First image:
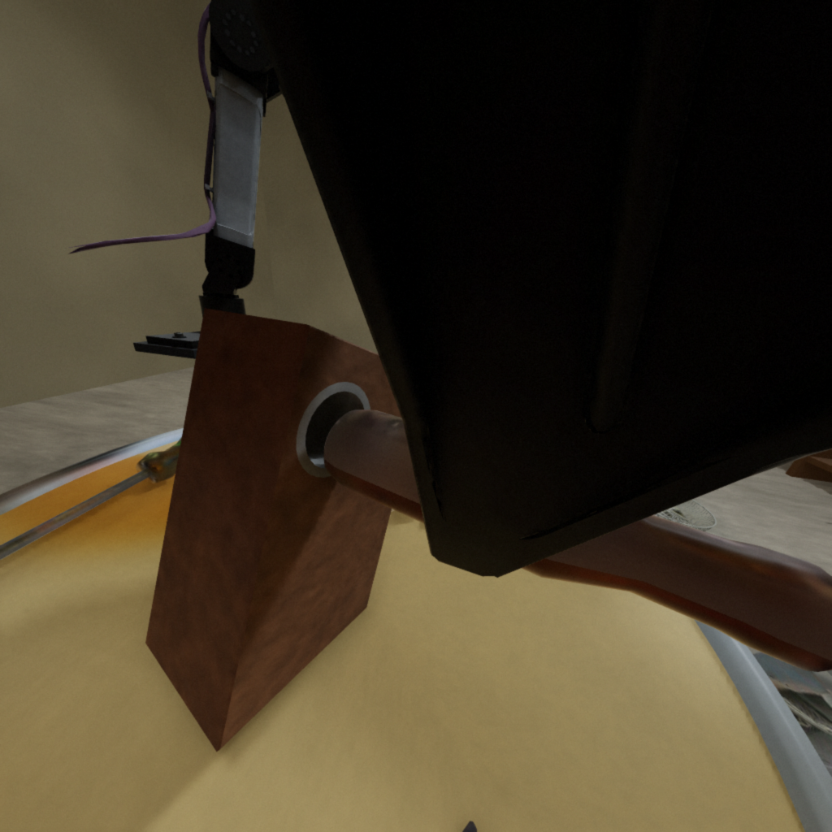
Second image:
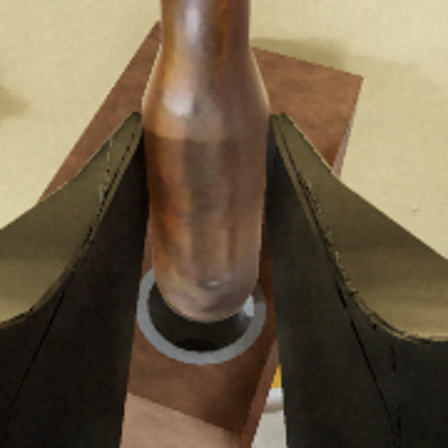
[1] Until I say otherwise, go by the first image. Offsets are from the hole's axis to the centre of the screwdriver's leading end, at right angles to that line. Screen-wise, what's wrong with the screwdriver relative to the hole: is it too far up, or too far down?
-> It's too far down on the screen.
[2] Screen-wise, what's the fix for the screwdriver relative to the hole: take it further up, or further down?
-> Take it further up on the screen.
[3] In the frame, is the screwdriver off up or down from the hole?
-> down
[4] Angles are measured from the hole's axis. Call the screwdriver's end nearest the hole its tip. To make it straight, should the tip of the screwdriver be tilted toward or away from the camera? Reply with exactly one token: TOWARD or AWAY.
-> AWAY
